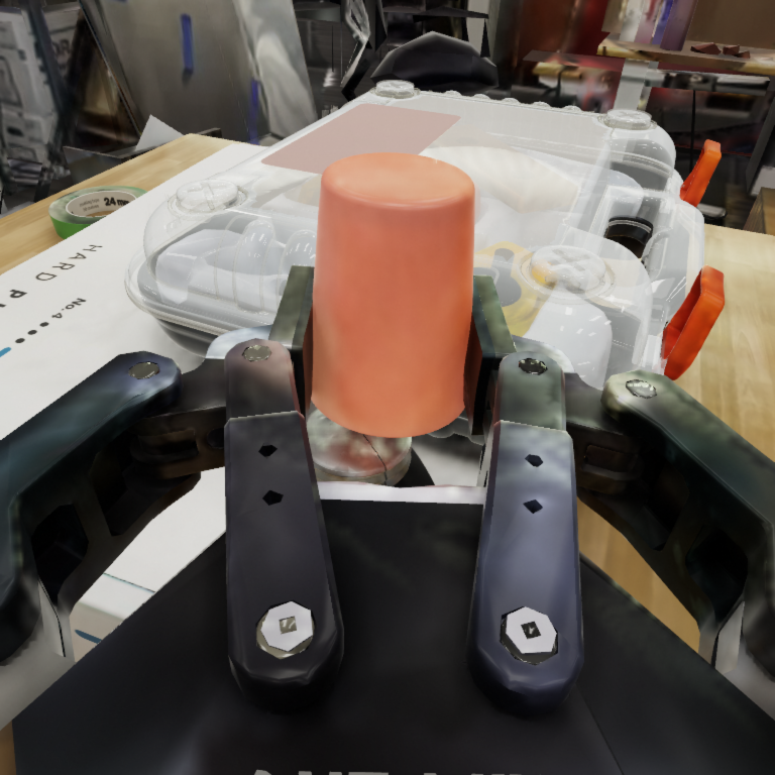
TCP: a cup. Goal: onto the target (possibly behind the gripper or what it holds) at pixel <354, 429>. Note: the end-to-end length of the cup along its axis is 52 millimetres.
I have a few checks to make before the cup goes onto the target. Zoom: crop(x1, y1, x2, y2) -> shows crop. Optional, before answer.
crop(240, 110, 680, 550)
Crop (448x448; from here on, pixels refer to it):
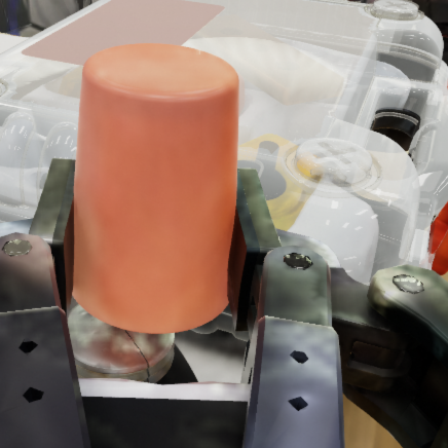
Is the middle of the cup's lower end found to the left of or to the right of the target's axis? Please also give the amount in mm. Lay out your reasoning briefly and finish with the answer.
Leading end at (150, 278), target at (116, 325)
Gap along the axis ≈ 15.8 mm
Pushed straight on, it lands at (148, 325)
Its miss has a component of 32.3 px to the right
Scale that way ≈ 3.82 px/mm
Offset = 32.3 / 3.82 = 8.5 mm
Final answer: 8.5 mm right
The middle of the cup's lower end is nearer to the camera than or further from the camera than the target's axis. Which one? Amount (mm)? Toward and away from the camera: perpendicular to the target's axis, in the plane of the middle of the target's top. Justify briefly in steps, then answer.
Leading end at (150, 278), target at (116, 325)
Gap along the axis ≈ 15.8 mm
Pushed straight on, it lands at (148, 325)
Its miss has a component of 0.5 px further from the camera
Scale that way ≈ 2.64 px/mm
Offset = 0.5 / 2.64 = 0.2 mm
Final answer: 0.2 mm further
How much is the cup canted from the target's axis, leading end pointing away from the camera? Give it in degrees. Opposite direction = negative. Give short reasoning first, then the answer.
Leading end at (150, 278)
50 mm back along its center line: (160, 76)
If it were straight, that would be at (159, 78)
The difference has a component of 1.6 px further from the camera
At about 1.95 px/mm, that's 1.6 / 1.95 = 0.8 mm
Its top leans asin(0.8 / 50) = 1° that way, so its leading end points nearer to the camera
Final answer: -1
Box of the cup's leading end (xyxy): [67, 232, 233, 336]
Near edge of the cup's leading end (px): (151, 336)
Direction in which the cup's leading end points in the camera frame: [-0.04, 0.78, 0.62]
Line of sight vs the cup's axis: 52°
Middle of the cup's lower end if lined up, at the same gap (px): (115, 278)
